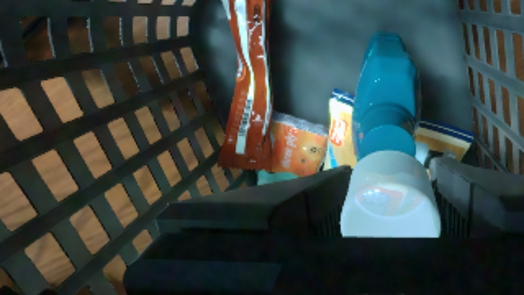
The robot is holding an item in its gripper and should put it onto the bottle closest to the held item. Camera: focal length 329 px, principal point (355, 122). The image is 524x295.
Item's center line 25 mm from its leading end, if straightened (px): (391, 226)
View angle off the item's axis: 32 degrees
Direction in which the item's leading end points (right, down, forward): [0.08, -0.37, 0.93]
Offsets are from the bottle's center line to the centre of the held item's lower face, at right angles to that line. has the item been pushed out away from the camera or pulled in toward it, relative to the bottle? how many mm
pushed out away from the camera, 5 mm
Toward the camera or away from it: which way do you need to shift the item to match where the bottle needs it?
Toward
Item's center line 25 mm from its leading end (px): (390, 226)
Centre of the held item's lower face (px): (389, 185)
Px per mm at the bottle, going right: 2.2
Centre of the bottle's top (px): (387, 151)
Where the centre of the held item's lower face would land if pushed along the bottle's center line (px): (387, 161)
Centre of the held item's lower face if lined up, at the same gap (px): (389, 174)
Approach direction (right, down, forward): [0.07, -0.37, 0.93]
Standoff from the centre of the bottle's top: 20 mm
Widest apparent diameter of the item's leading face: 82 px
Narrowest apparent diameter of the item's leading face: 70 px
